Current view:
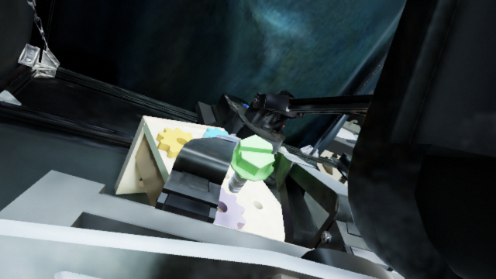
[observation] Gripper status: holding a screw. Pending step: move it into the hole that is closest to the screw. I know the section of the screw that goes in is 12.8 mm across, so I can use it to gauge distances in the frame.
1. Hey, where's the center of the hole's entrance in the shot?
(221, 206)
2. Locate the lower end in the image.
(234, 187)
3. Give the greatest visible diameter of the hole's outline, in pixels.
15 px
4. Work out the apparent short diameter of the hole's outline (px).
10 px
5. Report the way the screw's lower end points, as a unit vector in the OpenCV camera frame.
[-0.32, 0.57, 0.75]
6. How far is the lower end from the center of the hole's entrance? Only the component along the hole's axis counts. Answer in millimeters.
25.5 mm
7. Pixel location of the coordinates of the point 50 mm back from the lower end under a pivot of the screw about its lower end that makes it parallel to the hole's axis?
(263, 143)
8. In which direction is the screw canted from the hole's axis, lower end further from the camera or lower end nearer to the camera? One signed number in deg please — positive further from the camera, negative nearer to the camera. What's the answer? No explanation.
26
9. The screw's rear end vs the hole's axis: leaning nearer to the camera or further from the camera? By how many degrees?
nearer, 26°
